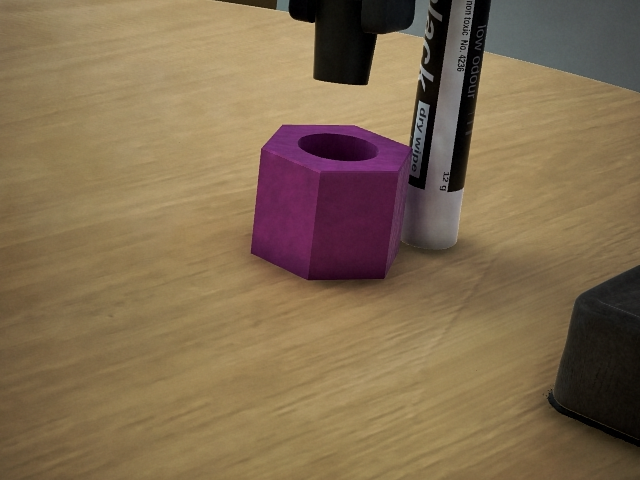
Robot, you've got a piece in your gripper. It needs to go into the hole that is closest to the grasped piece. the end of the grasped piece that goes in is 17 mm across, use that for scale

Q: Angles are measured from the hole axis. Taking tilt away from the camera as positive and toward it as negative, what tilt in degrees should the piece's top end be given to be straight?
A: -13°
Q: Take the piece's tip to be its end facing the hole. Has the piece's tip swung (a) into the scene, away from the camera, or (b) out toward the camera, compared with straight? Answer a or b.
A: b
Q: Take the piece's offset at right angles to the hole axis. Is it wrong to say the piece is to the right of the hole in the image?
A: Yes
